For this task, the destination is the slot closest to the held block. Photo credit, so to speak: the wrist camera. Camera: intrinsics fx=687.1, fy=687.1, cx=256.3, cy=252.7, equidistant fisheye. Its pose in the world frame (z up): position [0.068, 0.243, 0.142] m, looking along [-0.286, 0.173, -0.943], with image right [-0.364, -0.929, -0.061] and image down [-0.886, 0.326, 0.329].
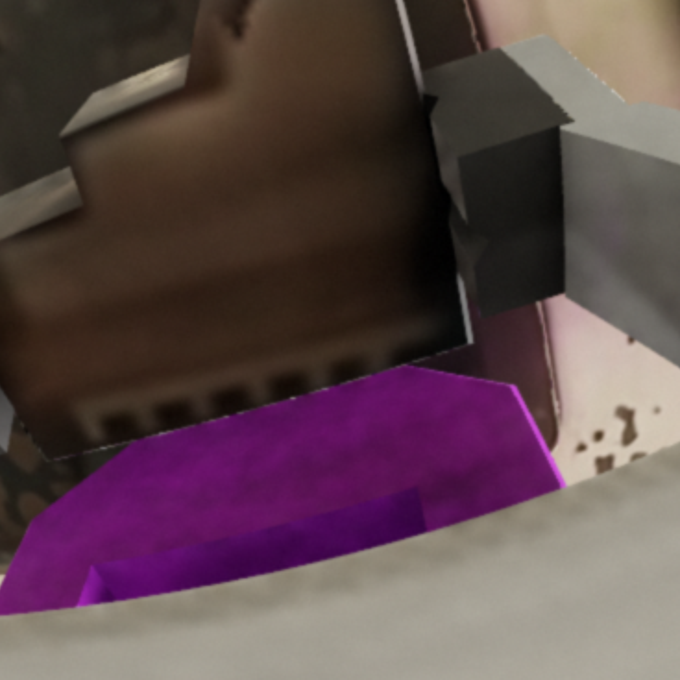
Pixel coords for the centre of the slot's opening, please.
(238, 576)

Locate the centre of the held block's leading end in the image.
(247, 370)

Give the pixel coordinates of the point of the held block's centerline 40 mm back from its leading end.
(105, 27)

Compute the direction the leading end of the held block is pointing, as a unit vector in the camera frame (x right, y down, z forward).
[0.32, 0.84, 0.43]

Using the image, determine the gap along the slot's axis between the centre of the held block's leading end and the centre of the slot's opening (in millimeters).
27.1 mm

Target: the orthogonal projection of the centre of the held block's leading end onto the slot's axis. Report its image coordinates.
(148, 414)

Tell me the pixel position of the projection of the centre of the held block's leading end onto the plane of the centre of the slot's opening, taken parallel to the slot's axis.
(324, 537)

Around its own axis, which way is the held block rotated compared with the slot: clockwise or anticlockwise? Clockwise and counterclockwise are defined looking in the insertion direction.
anticlockwise

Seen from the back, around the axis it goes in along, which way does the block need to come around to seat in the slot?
Clockwise

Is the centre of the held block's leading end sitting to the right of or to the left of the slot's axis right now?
right

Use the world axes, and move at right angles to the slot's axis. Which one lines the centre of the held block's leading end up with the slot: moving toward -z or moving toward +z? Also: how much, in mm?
+z, 3.5 mm

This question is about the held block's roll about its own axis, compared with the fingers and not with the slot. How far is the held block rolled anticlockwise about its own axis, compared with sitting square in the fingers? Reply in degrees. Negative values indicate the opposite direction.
0

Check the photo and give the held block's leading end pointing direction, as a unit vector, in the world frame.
[-0.99, 0.05, -0.15]

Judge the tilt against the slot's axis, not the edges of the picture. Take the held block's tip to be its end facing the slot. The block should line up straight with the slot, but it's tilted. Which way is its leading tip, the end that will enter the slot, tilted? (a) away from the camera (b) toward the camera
a

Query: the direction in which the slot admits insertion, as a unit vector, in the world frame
[-1.00, 0.00, 0.00]
